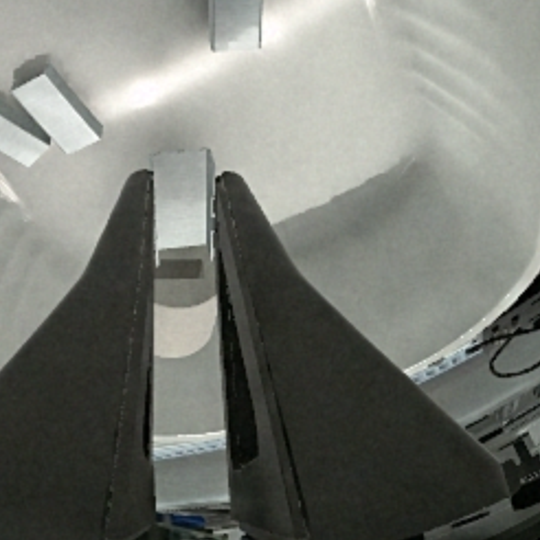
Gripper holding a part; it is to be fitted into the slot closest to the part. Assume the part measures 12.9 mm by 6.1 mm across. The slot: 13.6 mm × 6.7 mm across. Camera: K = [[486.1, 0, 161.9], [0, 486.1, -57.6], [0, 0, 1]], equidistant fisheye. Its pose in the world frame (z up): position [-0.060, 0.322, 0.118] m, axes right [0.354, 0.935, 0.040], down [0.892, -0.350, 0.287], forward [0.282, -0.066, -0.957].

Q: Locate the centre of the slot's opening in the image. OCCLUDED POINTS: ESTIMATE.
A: (178, 269)
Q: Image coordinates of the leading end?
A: (183, 254)
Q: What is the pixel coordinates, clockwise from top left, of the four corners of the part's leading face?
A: (154, 248), (208, 242), (213, 260), (156, 266)
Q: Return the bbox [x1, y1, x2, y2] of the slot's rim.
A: [152, 259, 204, 279]
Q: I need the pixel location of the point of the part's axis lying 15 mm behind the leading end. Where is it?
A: (182, 210)
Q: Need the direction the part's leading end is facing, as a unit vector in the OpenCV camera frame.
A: [0.04, 0.98, 0.20]
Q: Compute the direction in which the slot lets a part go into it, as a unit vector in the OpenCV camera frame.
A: [-0.05, 0.96, 0.28]
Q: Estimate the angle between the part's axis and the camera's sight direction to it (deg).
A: 41.9 degrees
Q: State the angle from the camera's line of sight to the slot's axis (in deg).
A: 35.3 degrees
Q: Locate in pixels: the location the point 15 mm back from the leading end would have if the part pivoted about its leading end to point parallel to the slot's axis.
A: (188, 214)
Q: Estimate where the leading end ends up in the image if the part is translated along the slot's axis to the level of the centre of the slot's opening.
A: (178, 288)
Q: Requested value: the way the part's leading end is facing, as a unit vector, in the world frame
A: [0.94, -0.32, 0.09]
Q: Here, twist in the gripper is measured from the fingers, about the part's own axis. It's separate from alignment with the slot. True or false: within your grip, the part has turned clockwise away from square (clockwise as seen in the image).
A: False
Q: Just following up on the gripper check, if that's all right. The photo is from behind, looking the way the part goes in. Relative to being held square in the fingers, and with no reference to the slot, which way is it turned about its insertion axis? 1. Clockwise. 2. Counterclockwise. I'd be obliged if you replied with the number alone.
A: 2
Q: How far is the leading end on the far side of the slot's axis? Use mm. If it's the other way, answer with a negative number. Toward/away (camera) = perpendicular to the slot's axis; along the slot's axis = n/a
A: -6.5
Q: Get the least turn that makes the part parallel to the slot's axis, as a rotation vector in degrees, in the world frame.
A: [2, 5, -5]
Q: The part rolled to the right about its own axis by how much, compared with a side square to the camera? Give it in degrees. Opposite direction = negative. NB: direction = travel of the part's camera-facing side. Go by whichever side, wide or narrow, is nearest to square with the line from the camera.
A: 6.9
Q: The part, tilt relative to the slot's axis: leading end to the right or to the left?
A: right
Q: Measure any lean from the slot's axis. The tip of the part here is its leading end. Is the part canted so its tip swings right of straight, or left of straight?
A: Right
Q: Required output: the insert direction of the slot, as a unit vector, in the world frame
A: [0.92, -0.40, 0.00]
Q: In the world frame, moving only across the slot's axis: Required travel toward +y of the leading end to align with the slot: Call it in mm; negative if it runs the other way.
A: 0.3
